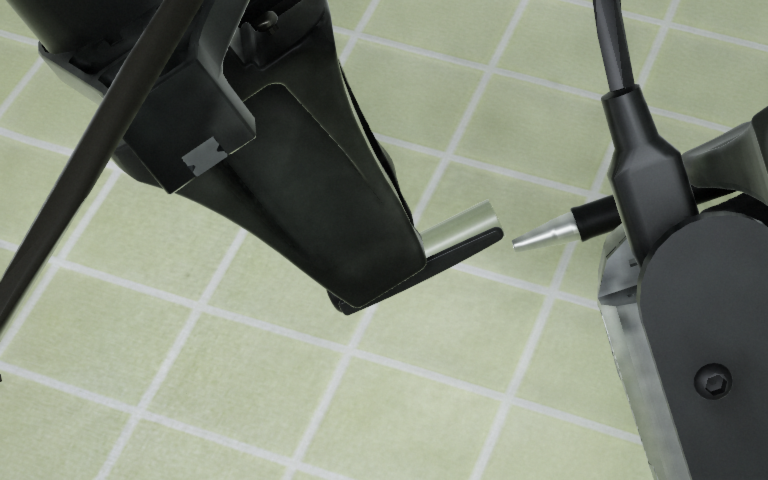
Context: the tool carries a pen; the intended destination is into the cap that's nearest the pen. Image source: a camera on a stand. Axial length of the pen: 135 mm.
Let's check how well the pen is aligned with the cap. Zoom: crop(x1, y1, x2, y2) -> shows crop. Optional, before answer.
crop(480, 160, 640, 320)
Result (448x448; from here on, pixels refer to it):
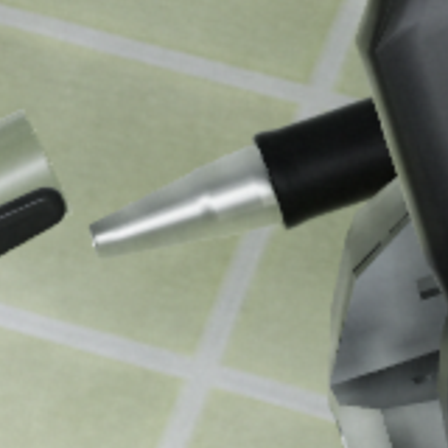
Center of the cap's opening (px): [47, 160]
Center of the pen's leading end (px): [93, 242]
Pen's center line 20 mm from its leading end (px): [321, 165]
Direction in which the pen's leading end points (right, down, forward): [-0.95, 0.32, 0.05]
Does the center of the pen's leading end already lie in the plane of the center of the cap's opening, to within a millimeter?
Yes
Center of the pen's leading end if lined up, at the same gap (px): [53, 157]
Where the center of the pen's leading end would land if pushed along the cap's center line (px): [88, 245]
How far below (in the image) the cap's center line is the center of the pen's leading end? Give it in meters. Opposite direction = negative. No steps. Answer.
0.0079
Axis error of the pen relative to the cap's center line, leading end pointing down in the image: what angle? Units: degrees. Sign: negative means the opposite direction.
-7
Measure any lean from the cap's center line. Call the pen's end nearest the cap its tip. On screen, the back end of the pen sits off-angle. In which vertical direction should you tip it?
Up
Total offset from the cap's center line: 0.0084 m
